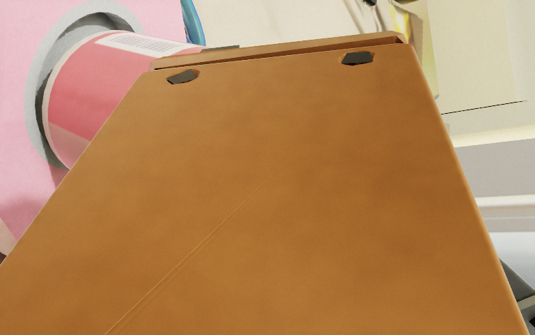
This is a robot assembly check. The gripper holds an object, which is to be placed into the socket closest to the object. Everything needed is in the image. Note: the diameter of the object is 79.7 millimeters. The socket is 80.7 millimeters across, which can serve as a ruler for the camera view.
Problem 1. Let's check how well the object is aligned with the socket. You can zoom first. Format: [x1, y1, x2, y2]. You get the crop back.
[0, 0, 300, 300]
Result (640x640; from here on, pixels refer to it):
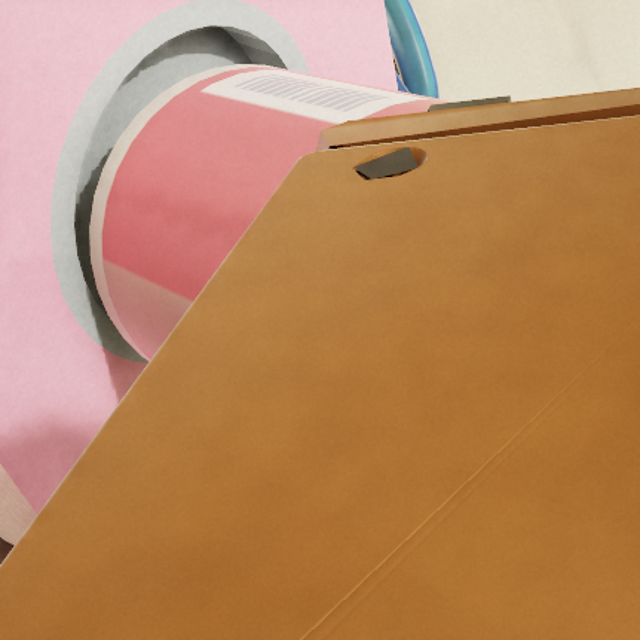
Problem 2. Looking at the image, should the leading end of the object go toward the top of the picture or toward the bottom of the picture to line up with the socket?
up
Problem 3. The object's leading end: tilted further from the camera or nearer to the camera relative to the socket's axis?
further
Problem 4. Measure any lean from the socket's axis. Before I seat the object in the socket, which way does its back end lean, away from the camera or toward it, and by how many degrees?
Toward the camera, by 20 degrees.
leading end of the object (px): (250, 230)
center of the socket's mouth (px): (204, 188)
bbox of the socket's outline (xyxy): [74, 25, 305, 339]
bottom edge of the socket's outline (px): (150, 339)
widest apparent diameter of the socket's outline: 323 px
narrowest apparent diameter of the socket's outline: 217 px
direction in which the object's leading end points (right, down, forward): [-0.74, -0.28, 0.62]
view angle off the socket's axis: 51 deg
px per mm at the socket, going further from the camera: 2.6
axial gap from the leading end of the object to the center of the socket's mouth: 17.1 mm
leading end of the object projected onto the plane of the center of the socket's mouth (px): (196, 210)
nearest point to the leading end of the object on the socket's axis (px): (258, 208)
